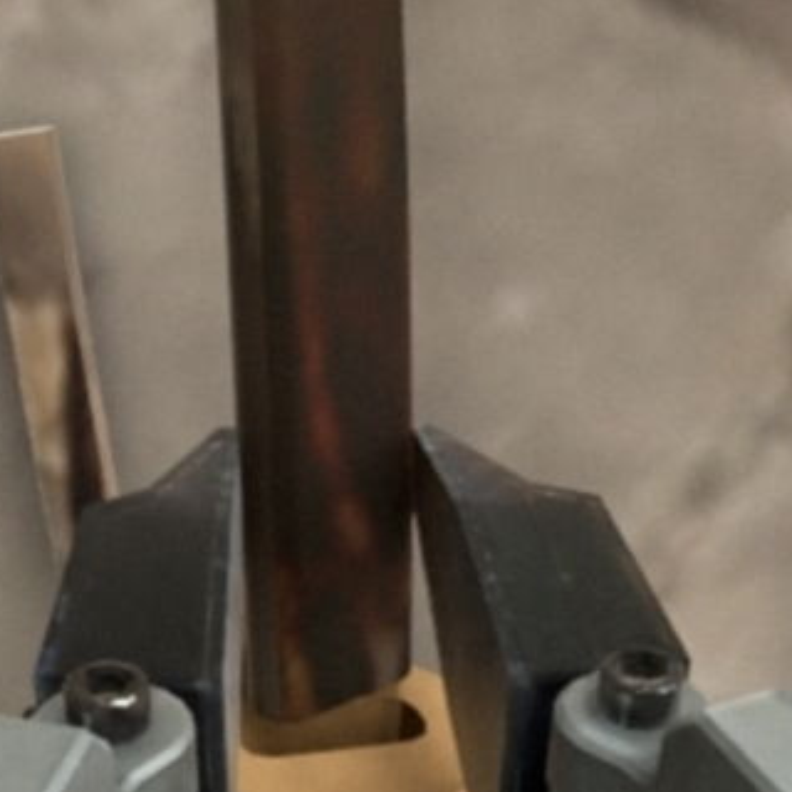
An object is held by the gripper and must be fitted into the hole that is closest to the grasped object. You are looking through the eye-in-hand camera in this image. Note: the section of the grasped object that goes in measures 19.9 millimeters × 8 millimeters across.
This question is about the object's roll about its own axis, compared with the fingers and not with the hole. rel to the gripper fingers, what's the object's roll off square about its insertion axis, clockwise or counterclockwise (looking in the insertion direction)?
counterclockwise
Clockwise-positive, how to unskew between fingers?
+34°
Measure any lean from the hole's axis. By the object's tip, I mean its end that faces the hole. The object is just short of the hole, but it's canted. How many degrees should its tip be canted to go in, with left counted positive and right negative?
+5°
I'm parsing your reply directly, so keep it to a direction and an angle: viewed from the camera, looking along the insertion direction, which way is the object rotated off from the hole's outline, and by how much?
counterclockwise 19°
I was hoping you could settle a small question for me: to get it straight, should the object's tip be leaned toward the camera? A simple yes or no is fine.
Yes
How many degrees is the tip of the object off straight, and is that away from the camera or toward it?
2°, away from the camera
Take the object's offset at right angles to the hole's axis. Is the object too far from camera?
Yes
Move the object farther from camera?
No
